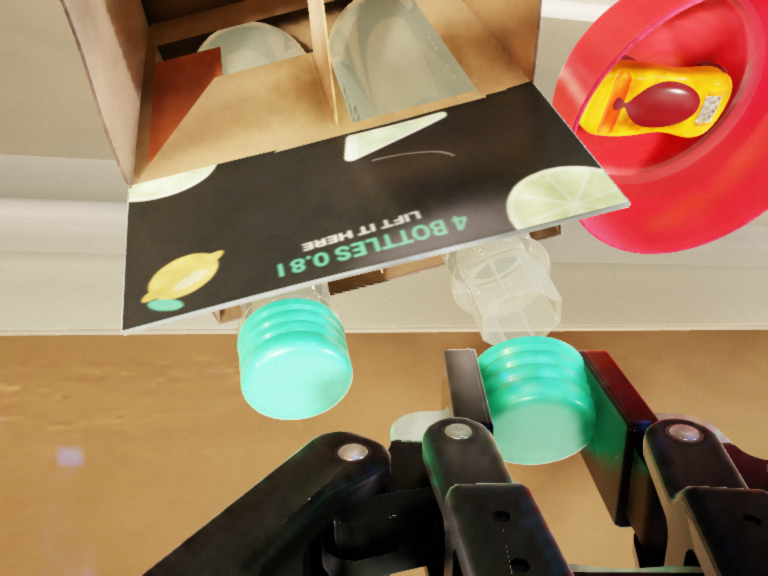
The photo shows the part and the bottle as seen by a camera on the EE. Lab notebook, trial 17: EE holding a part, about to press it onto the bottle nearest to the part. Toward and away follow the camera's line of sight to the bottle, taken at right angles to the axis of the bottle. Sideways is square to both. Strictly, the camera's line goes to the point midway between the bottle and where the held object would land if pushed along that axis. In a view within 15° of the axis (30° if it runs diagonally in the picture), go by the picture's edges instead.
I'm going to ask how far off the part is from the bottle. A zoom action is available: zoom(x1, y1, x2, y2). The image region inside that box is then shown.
zoom(430, 260, 670, 500)
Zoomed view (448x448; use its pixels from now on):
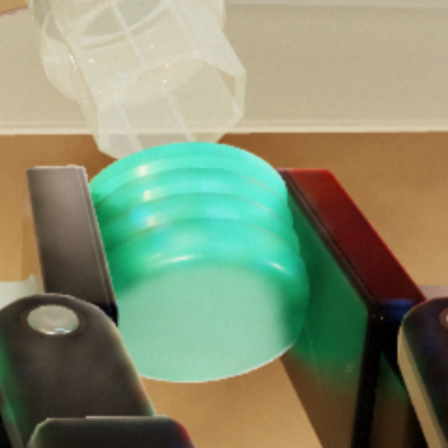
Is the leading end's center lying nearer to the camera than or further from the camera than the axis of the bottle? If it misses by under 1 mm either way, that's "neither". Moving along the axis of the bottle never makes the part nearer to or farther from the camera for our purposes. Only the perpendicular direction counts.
further
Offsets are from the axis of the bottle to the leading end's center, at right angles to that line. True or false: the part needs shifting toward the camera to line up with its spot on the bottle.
True
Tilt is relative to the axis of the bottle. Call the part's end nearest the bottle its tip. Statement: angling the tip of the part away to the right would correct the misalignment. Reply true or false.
false
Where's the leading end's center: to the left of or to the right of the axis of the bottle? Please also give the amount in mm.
4 mm left
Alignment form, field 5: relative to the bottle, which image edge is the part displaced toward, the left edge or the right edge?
Left edge
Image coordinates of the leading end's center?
(179, 208)
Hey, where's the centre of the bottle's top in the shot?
(171, 111)
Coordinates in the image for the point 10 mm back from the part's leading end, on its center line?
(191, 276)
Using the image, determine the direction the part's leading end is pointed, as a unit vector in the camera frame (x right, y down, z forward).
[0.01, -0.70, 0.72]
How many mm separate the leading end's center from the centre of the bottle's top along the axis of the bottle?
12 mm
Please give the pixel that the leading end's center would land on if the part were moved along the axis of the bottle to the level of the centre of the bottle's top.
(146, 139)
